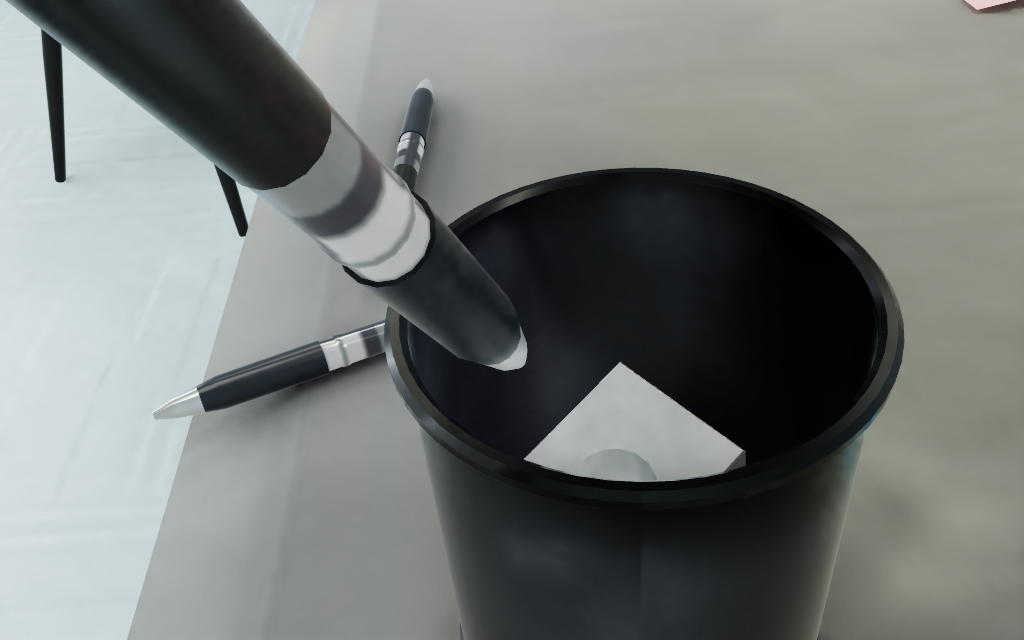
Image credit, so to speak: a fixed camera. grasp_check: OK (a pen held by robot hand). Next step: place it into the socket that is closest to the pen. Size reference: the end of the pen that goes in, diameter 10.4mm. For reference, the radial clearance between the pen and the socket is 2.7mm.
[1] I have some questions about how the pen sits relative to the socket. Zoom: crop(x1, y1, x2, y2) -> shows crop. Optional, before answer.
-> crop(330, 90, 850, 610)
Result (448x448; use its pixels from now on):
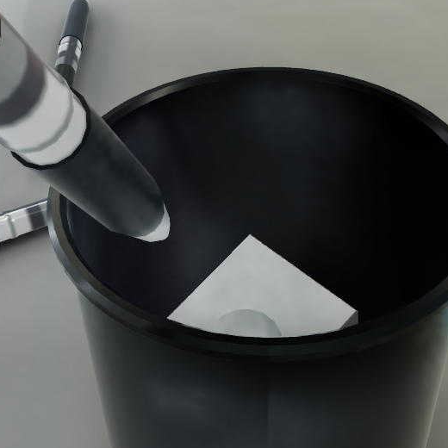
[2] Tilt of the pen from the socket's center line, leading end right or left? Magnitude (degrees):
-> Right, 9°
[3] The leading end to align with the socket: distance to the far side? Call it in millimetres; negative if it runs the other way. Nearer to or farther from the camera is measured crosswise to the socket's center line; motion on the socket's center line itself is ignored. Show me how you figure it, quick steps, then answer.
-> Leading end at (162,233), socket at (243,343)
Gap along the axis ≈ 41.3 mm
Pushed straight in, it lands at (198,336)
Its miss has a component of 20.7 px to the far side
Scale that way ≈ 4.4 px/mm
Offset = 20.7 / 4.4 = 4.7 mm
Final answer: -4.7
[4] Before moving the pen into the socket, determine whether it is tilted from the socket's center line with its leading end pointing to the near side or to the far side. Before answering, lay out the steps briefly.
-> Leading end at (162,233)
50 mm back along its center line: (54,132)
If it were straight, that would be at (89,27)
The difference has a component of 75.9 px to the near side
At about 5.86 px/mm, that's 75.9 / 5.86 = 13.0 mm
Its tail end leans asin(13.0 / 50) = 15° that way, so its leading end points to the far side
Final answer: Far side
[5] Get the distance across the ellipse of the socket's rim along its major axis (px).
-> 78 px
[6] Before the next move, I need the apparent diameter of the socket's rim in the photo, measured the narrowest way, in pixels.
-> 71 px
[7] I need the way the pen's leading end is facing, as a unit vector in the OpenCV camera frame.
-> [0.27, 0.28, 0.92]
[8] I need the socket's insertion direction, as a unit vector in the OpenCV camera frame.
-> [0.19, 0.55, 0.81]
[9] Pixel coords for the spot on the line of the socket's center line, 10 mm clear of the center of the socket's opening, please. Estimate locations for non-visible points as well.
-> (237,322)
